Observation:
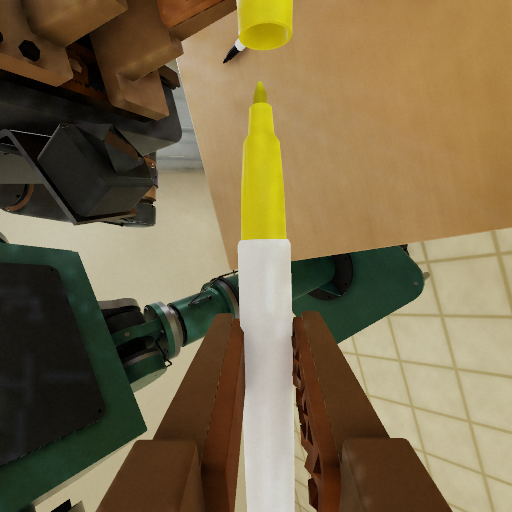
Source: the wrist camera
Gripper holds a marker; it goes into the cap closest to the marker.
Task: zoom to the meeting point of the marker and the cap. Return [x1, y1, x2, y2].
[100, 0, 410, 310]
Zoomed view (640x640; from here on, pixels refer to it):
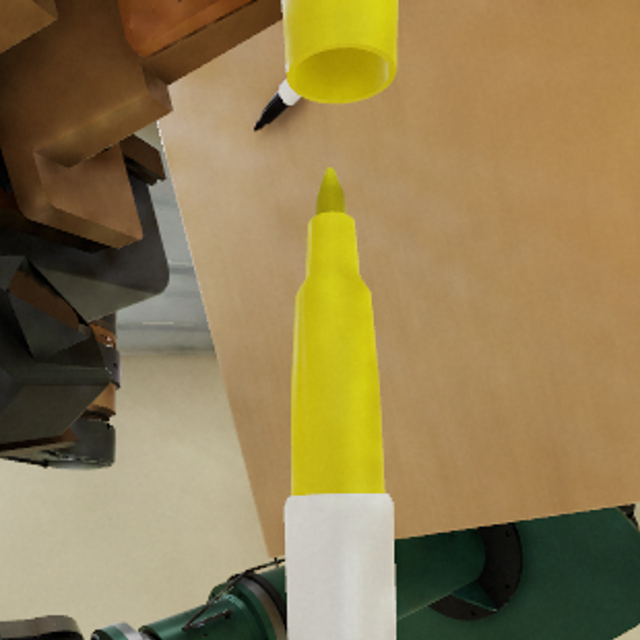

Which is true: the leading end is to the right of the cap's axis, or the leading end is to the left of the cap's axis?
Left

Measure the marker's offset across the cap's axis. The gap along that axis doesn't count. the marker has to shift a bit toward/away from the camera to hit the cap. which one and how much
away, 9.0 mm

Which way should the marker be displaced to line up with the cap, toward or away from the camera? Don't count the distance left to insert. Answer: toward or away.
away

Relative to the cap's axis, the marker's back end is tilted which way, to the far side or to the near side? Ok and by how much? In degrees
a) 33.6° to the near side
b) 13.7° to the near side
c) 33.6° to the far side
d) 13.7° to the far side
b
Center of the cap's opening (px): (341, 76)
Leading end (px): (330, 170)
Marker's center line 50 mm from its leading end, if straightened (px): (343, 595)
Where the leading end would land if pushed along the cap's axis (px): (325, 30)
